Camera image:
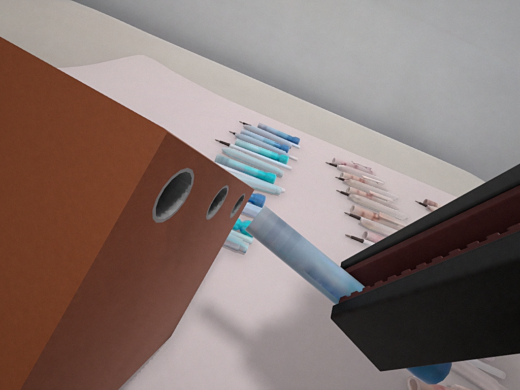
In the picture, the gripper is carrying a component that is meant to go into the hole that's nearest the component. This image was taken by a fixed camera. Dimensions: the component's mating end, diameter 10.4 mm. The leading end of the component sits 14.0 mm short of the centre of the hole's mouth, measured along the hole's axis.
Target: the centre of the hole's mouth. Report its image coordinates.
[217, 202]
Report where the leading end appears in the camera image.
[254, 217]
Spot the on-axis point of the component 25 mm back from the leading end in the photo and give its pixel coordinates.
[313, 265]
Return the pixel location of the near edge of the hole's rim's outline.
[213, 200]
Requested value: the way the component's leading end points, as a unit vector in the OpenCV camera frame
[-0.77, -0.63, 0.04]
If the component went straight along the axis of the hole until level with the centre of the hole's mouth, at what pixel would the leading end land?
[219, 196]
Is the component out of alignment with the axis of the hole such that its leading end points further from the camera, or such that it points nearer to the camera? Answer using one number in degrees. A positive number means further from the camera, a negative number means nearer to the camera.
-6.7
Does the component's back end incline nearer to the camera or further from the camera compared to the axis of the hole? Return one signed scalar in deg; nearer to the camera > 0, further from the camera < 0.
-6.7
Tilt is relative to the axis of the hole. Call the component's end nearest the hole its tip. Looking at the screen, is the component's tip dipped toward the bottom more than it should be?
No
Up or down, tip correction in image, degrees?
Down 9.0°
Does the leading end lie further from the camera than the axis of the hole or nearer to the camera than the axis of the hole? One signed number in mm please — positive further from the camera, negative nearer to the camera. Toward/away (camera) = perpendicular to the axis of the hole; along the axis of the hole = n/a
-1.6
